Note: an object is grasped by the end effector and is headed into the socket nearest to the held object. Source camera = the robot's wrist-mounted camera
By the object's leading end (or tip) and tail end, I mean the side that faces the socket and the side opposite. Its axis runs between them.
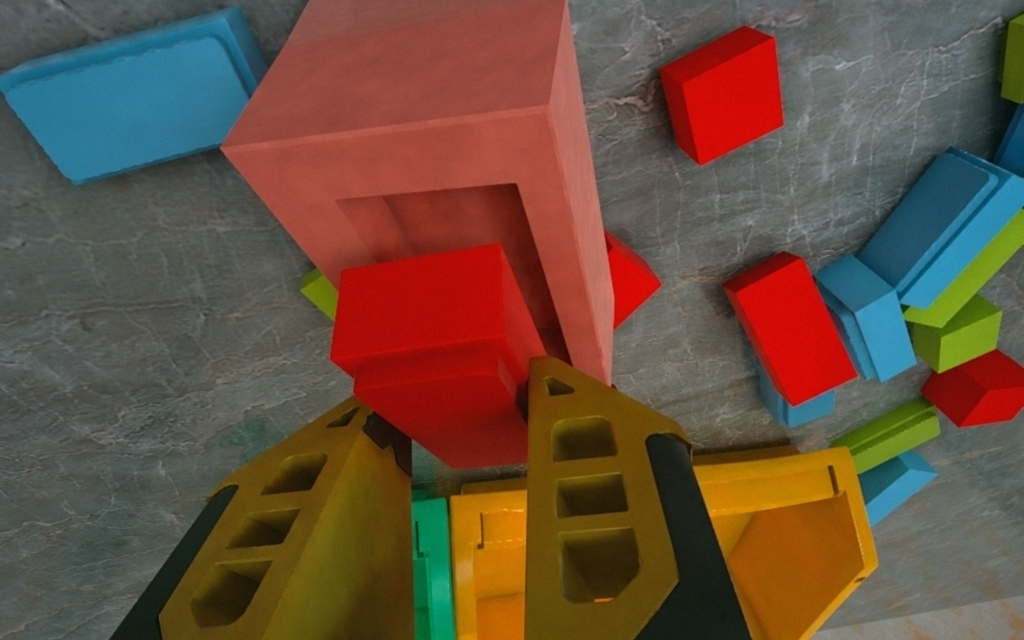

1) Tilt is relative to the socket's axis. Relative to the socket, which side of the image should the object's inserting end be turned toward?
Right
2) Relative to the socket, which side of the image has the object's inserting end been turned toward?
Left
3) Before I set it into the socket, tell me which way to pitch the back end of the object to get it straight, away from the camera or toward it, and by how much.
Toward the camera by 2°
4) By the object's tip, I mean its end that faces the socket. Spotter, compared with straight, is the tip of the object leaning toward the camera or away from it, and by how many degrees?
Toward the camera, 2°
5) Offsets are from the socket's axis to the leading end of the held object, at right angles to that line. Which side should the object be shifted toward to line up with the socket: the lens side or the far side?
the lens side
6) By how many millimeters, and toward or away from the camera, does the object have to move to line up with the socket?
3.7 mm toward the camera.
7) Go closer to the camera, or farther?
Closer.
